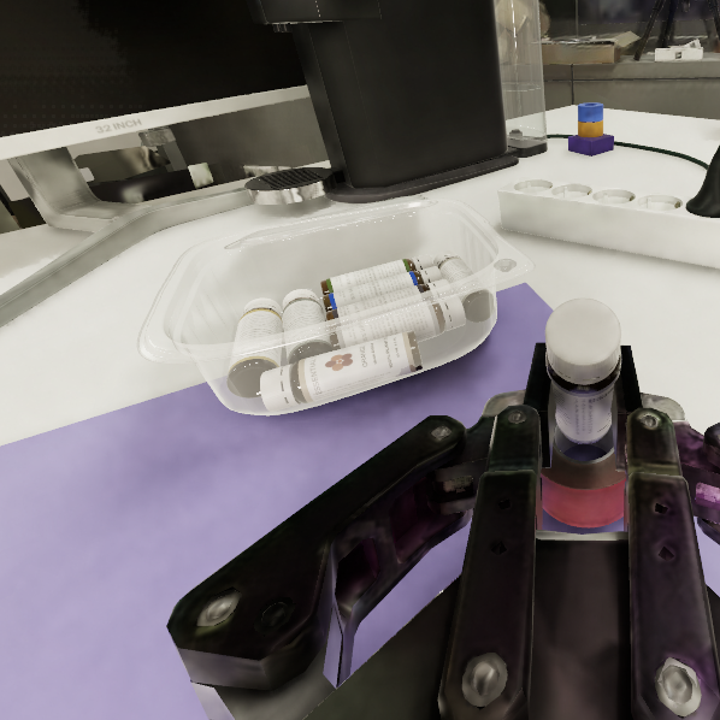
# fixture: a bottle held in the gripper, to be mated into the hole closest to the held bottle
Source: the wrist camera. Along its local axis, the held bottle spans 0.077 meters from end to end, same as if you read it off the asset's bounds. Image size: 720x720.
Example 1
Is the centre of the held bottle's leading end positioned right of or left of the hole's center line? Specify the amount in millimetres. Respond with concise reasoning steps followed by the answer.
Lower end at (584,415), hole at (585,432)
Gap along the axis ≈ 8.1 mm
Pushed straight in, it lands at (584,429)
Its miss has a component of 1.4 px left
Scale that way ≈ 2.35 px/mm
Offset = 1.4 / 2.35 = 0.6 mm
Final answer: 0.6 mm left

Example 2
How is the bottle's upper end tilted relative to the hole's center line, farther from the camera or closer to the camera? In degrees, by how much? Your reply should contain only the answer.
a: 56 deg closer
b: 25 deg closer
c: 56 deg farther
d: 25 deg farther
b

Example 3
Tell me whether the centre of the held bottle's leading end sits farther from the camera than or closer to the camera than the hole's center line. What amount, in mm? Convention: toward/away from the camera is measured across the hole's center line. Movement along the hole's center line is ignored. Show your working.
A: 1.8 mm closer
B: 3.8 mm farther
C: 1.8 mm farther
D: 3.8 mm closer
Lower end at (584,415), hole at (585,432)
Gap along the axis ≈ 8.1 mm
Pushed straight in, it lands at (584,429)
Its miss has a component of 3.4 px farther from the camera
Scale that way ≈ 1.94 px/mm
Offset = 3.4 / 1.94 = 1.8 mm
Final answer: C

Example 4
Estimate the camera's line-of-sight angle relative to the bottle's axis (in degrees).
17

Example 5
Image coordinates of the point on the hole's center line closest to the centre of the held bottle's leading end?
(585,419)
